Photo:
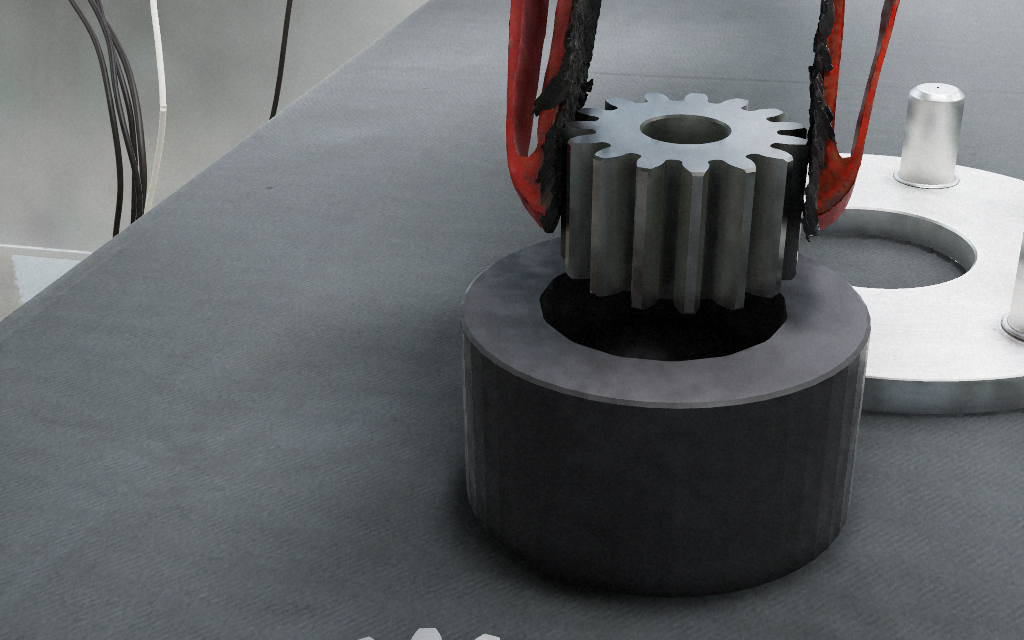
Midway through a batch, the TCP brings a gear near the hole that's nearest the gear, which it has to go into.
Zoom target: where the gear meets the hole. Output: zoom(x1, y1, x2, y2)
zoom(450, 30, 950, 530)
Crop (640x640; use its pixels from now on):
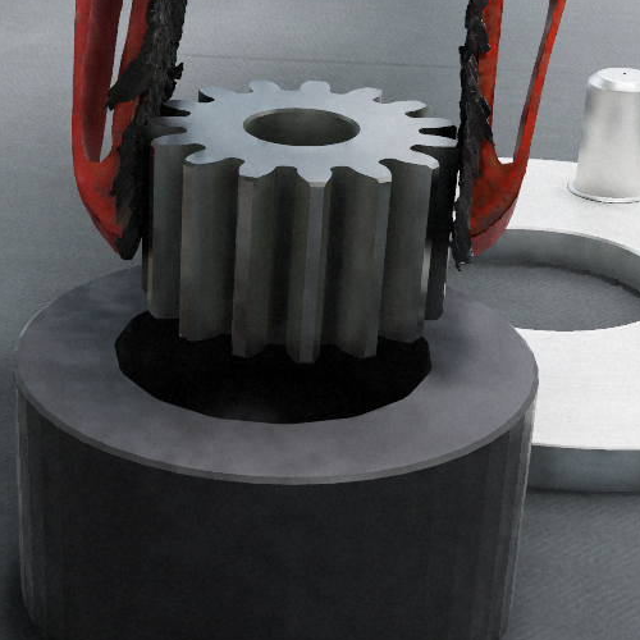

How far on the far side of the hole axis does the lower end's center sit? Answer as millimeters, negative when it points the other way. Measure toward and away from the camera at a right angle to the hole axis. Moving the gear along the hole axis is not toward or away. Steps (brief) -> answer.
Lower end at [291, 296], hole at [271, 349]
Gap along the axis ≈ 3.7 mm
Pushed straight in, it lands at [289, 320]
Its miss has a component of 29.7 px further from the camera
Scale that way ≈ 3.03 px/mm
Offset = 29.7 / 3.03 = 9.8 mm
So: 9.8

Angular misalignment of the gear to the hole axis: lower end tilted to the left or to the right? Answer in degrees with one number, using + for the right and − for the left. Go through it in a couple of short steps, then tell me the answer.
Lower end at [291, 296]
20 mm back along its center line: [299, 162]
If it were straight, that would be at [296, 162]
The difference has a component of 2.4 px to the right
At about 7.4 px/mm, that's 2.4 / 7.4 = 0.3 mm
Its top leans asin(0.3 / 20) = 1° that way, so its lower end points to the left
So: -1

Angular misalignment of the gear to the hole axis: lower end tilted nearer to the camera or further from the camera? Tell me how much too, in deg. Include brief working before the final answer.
Lower end at [291, 296]
20 mm back along its center line: [299, 162]
If it were straight, that would be at [296, 162]
The difference has a component of 0.6 px nearer to the camera
At about 2.45 px/mm, that's 0.6 / 2.45 = 0.2 mm
Its top leans asin(0.2 / 20) = 1° that way, so its lower end points further from the camera
So: Further, 1 degree

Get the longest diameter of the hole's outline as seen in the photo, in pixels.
317 px

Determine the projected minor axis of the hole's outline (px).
137 px

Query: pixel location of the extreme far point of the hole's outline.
[275, 286]

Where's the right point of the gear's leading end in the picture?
[443, 303]

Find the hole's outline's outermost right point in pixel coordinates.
[432, 355]

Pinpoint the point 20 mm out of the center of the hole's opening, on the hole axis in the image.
[277, 213]

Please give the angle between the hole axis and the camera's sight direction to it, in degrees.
64 degrees

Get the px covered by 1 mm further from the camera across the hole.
3.1

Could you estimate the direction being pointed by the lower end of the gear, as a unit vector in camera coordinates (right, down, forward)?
[0.00, 0.89, 0.46]

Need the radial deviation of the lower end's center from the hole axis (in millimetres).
10.1 mm
